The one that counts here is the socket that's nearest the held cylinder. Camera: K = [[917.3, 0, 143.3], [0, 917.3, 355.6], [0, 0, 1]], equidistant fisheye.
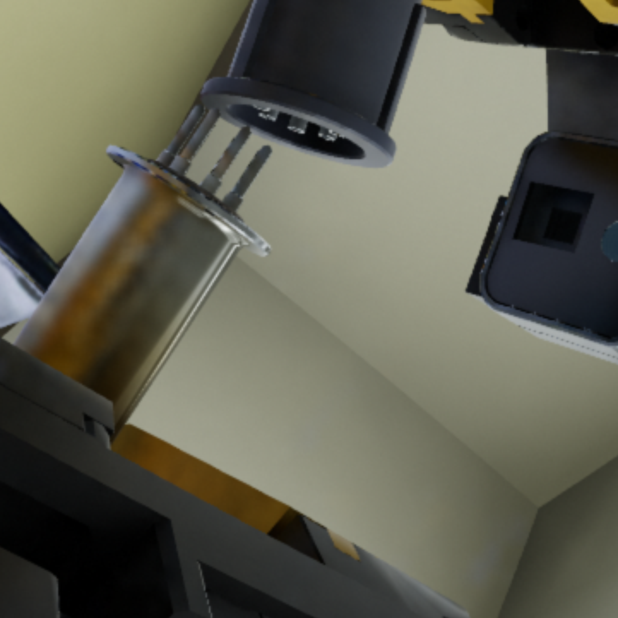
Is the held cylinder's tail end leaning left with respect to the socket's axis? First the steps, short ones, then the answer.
Leading end at [236, 128]
30 mm back along its center line: [127, 294]
If it were straight, that would be at [170, 316]
The difference has a component of 48.0 px left
At about 6.69 px/mm, that's 48.0 / 6.69 = 7.2 mm
Its tail end leans asin(7.2 / 30) = 14° that way, so its leading end points right
Answer: Yes
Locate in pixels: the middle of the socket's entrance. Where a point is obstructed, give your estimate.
[295, 131]
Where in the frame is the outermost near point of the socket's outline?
[302, 118]
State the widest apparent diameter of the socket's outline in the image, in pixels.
144 px
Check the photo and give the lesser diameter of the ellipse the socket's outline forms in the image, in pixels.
27 px
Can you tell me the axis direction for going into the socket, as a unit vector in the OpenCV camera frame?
[0.33, -0.94, -0.09]
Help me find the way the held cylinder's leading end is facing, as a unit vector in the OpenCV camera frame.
[0.55, -0.83, -0.08]
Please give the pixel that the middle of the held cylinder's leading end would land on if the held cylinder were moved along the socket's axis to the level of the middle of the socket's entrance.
[240, 115]
